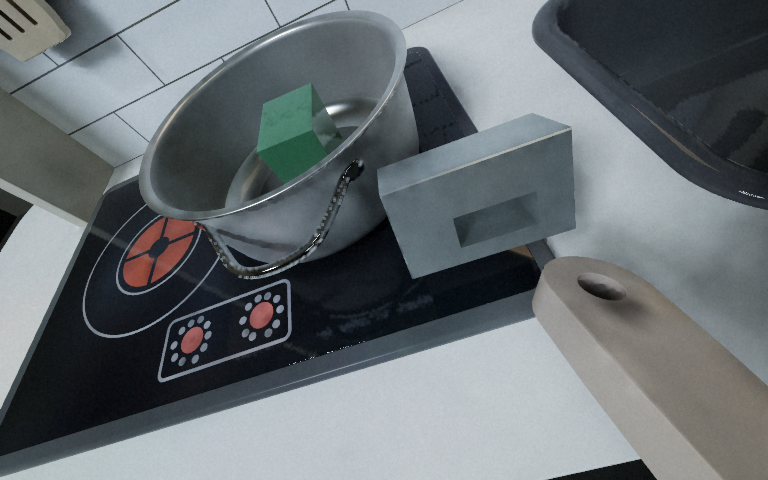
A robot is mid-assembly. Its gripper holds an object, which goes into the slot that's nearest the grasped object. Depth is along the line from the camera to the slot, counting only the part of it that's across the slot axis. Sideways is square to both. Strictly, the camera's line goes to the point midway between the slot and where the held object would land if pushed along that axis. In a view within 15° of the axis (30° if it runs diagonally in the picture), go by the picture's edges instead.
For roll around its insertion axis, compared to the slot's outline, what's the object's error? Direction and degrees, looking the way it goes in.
Clockwise 21°

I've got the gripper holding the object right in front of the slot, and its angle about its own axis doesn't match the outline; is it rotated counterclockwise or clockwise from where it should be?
It's rotated 21° clockwise from where it should be.

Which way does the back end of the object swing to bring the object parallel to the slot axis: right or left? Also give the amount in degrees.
0°

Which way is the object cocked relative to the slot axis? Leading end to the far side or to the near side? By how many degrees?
Near side, 1°

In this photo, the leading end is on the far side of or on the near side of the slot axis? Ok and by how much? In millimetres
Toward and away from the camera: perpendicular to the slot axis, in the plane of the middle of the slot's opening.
Far side, 8.4 mm

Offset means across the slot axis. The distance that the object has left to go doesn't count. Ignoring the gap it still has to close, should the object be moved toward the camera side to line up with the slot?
Yes

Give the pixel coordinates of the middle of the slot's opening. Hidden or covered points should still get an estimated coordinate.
[496, 220]

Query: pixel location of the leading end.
[564, 271]

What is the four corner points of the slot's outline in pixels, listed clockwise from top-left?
[452, 218], [536, 190], [540, 223], [460, 248]

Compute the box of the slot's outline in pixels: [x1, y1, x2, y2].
[452, 190, 540, 248]

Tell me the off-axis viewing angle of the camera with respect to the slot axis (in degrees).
35°

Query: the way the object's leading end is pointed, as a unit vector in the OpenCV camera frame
[-0.06, -0.51, 0.86]

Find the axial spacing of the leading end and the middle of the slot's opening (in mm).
17.3 mm

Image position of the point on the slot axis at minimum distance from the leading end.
[526, 259]

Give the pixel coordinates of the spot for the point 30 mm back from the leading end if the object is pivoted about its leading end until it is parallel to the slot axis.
[691, 410]

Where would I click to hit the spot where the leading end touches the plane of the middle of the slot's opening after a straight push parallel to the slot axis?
[528, 231]
